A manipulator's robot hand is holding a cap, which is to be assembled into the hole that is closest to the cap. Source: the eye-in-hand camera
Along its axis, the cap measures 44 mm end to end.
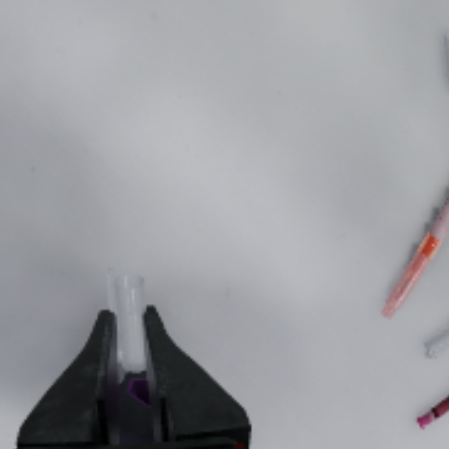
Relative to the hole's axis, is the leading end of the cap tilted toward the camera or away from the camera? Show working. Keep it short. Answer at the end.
If it were straight, the cap would be seen about 38° from end-on
It's seen about 53° from end-on
Its rear end leans 53 - 38 = 15° away from the camera, so its leading end points toward the camera
Answer: toward
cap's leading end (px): [132, 363]
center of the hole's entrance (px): [151, 391]
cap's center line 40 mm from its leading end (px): [124, 279]
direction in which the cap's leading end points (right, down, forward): [0.06, 0.95, 0.31]
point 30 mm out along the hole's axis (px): [149, 349]
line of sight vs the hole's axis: 34°
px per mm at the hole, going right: 2.3
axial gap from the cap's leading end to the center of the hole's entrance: 18.6 mm
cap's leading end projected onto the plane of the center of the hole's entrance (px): [134, 388]
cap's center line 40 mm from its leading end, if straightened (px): [126, 296]
